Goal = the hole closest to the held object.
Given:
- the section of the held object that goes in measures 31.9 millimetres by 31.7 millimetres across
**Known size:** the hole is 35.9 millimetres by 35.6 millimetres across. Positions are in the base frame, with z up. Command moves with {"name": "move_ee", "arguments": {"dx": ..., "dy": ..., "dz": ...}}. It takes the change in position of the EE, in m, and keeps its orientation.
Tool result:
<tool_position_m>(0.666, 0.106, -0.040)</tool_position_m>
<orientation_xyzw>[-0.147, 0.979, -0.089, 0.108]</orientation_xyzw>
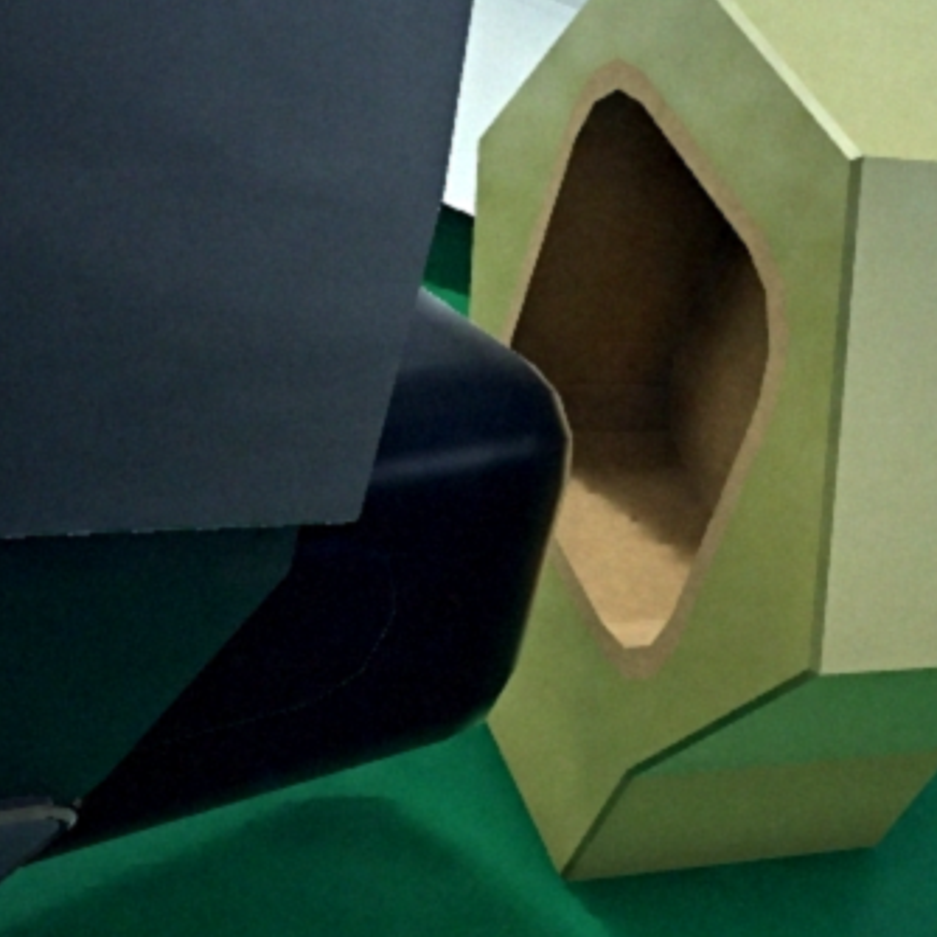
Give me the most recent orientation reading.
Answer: [-0.147, 0.979, -0.089, 0.108]

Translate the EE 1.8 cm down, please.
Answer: {"name": "move_ee", "arguments": {"dx": 0.000, "dy": 0.000, "dz": -0.018}}
